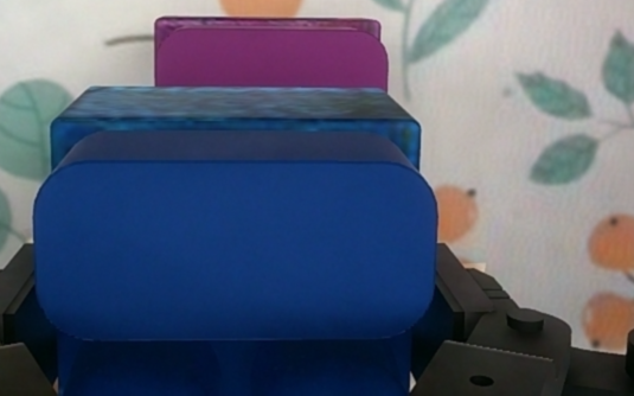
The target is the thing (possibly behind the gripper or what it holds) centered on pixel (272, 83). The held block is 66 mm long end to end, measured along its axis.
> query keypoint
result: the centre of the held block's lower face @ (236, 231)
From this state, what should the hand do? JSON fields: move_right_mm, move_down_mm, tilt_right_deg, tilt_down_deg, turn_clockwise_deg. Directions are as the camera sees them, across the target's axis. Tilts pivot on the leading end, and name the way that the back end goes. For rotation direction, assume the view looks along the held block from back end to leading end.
{"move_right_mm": 9.8, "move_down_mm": -27.9, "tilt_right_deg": 1, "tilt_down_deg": -3, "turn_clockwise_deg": 0}
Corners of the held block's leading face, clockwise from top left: (84, 85), (387, 88), (376, 367), (91, 369)
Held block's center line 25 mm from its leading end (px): (236, 274)
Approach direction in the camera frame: [-0.06, -0.13, 0.99]
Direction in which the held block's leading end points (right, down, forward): [-0.05, -0.18, 0.98]
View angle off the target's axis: 7°
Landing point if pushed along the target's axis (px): (234, 192)
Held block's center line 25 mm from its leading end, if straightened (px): (238, 268)
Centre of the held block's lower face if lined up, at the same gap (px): (282, 101)
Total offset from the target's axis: 30 mm
